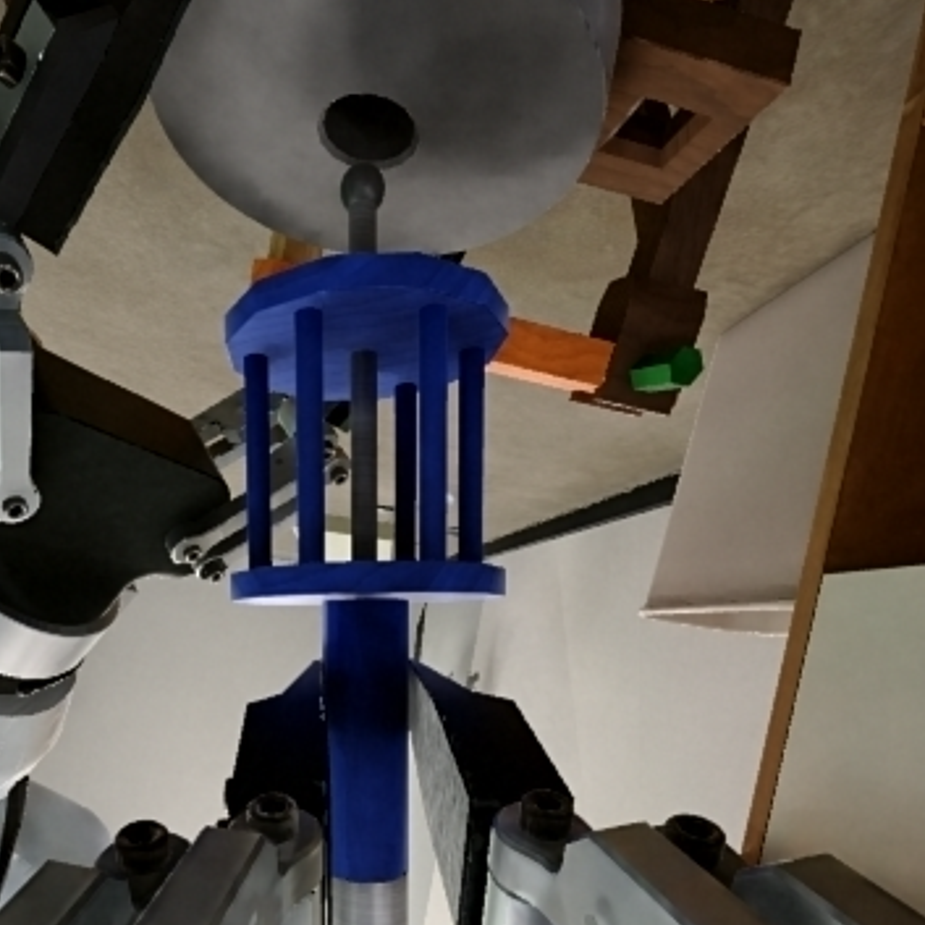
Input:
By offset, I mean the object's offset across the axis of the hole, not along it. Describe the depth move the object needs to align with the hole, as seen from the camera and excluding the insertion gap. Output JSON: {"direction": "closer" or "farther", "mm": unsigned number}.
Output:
{"direction": "farther", "mm": 4.2}
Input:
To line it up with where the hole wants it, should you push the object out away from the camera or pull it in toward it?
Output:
Push out
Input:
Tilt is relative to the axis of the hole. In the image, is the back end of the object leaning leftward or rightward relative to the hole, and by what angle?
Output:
Rightward, 10°
